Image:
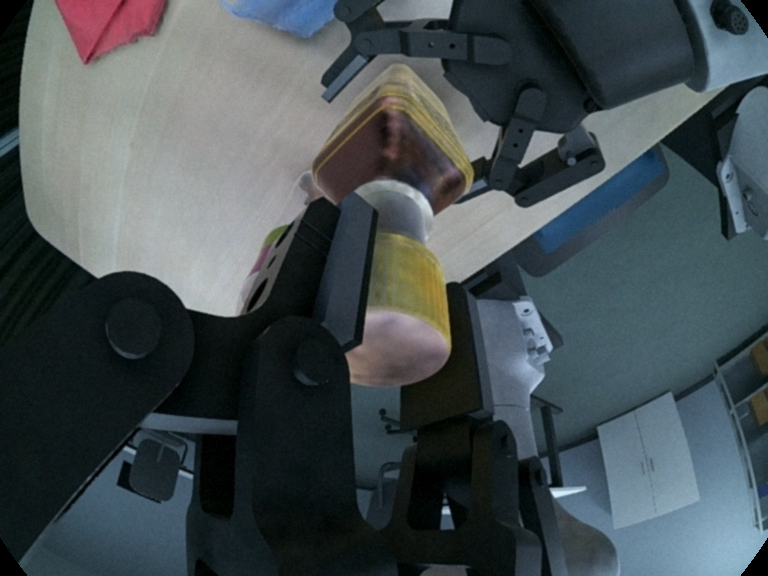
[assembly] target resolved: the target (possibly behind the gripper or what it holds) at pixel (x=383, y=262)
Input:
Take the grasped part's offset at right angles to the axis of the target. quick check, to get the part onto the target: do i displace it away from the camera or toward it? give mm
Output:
away from the camera, 4.0 mm

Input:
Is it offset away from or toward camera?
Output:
Toward

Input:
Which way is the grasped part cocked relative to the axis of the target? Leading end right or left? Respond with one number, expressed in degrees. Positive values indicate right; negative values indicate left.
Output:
-1

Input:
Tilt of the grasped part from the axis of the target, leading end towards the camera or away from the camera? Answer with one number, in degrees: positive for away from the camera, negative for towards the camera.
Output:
0
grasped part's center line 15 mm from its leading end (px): x=378, y=329
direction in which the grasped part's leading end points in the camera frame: [0.04, -0.72, 0.70]
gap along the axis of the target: 12.4 mm
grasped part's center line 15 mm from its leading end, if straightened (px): x=377, y=329
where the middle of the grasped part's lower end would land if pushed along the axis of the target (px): x=384, y=252
